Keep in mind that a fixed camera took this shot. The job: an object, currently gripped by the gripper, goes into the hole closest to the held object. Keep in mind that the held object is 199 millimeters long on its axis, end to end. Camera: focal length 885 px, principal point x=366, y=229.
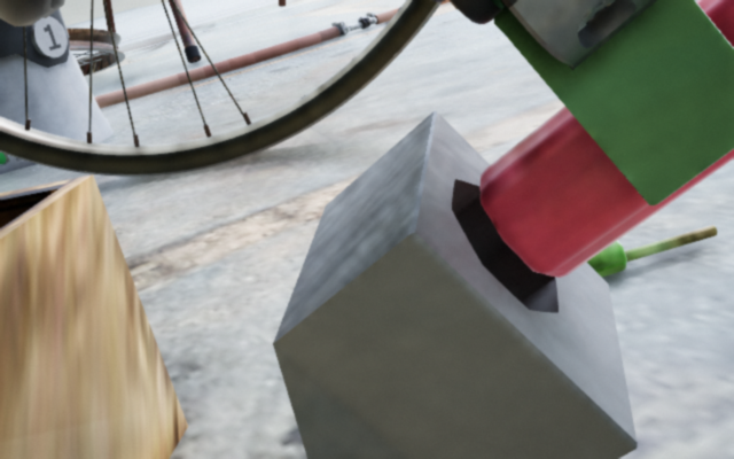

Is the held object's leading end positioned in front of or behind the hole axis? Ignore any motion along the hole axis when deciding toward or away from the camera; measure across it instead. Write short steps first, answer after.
Leading end at x=513, y=231, hole at x=506, y=245
Gap along the axis ≈ 1.9 mm
Pushed straight in, it lands at x=505, y=237
Its miss has a component of 3.6 px away from the viewer
Scale that way ≈ 1.83 px/mm
Offset = 3.6 / 1.83 = 2.0 mm
Final answer: Behind
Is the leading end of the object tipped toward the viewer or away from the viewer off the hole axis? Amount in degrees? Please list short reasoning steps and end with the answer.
Leading end at x=513, y=231
10 mm back along its center line: x=557, y=198
If it were straight, that would be at x=556, y=199
The difference has a component of 1.0 px away from the viewer
At about 1.5 px/mm, that's 1.0 / 1.5 = 0.7 mm
Its rear end leans asin(0.7 / 10) = 4° that way, so its leading end points toward the viewer
Final answer: Toward, 4°
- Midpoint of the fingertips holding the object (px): x=700, y=131
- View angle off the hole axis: 71°
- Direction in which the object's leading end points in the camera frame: [-0.72, 0.58, 0.38]
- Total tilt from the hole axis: 4°
